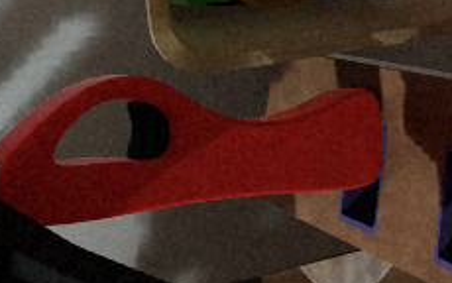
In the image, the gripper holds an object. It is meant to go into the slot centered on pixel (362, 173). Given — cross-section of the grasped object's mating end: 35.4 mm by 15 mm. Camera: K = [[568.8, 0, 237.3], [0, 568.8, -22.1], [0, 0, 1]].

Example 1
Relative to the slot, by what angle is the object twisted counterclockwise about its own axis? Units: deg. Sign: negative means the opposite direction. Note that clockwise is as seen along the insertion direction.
10
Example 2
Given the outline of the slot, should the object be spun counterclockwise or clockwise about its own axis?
clockwise
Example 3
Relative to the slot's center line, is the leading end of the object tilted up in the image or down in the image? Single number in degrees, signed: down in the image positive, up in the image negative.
-1
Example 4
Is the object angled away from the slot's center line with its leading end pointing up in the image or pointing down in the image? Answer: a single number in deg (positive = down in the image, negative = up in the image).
-1
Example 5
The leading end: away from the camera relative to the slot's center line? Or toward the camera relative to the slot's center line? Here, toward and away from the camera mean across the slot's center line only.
toward
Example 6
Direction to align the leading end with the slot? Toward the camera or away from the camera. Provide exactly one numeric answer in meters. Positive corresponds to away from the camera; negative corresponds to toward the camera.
0.005
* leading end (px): (368, 134)
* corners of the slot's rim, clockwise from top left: (352, 122), (385, 131), (373, 228), (340, 213)
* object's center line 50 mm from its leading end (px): (278, 139)
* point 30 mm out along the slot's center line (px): (310, 179)
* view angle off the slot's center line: 38 deg
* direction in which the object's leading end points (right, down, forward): [0.76, 0.14, 0.64]
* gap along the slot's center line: 0.000 m
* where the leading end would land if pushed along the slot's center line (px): (368, 134)
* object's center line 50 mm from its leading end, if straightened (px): (277, 137)
